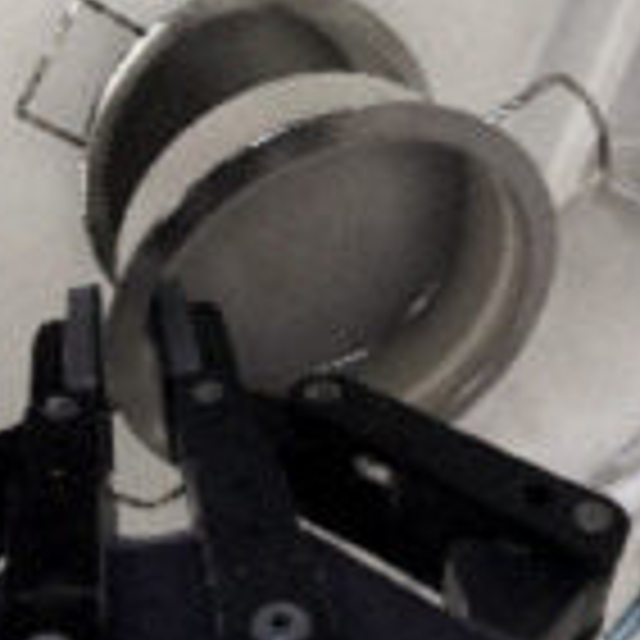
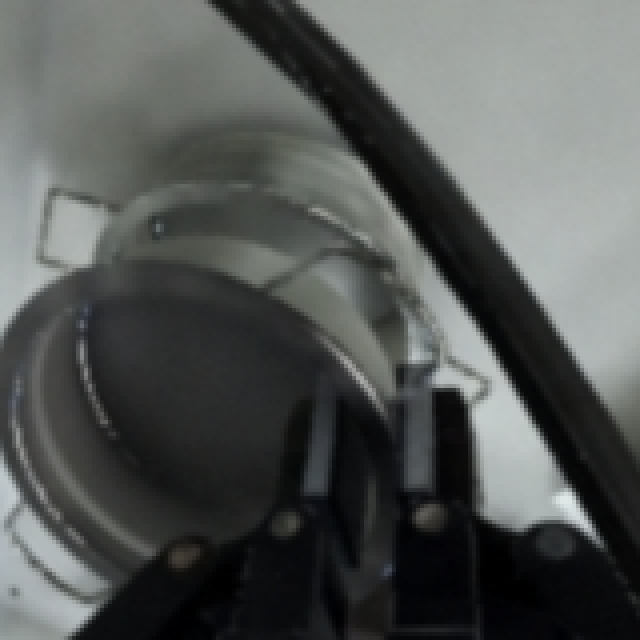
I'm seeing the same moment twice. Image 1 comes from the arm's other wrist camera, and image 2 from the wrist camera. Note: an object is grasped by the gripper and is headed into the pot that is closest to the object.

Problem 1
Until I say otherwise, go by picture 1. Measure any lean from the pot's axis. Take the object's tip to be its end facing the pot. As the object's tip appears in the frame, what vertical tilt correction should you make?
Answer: Tip tilted down

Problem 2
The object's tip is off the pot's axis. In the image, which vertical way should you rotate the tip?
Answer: Down

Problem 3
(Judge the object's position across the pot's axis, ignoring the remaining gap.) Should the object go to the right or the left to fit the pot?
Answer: It should go to the right.

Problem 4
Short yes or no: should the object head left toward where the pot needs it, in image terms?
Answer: No

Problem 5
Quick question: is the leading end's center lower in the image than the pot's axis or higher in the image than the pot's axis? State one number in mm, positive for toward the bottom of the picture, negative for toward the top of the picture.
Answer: 7.9

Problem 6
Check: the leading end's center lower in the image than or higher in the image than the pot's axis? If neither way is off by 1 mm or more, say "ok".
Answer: Lower
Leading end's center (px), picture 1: [301, 241]
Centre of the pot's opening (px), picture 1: [274, 177]
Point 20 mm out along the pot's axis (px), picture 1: [304, 196]
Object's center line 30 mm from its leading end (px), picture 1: [348, 324]
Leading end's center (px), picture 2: [229, 387]
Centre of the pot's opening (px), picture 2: [253, 323]
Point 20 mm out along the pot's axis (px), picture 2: [231, 378]
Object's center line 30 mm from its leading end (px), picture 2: [184, 463]
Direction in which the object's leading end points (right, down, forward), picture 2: [0.32, -0.41, 0.86]
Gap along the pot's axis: 28.8 mm
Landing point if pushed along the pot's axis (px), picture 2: [261, 304]
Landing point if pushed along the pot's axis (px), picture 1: [258, 208]
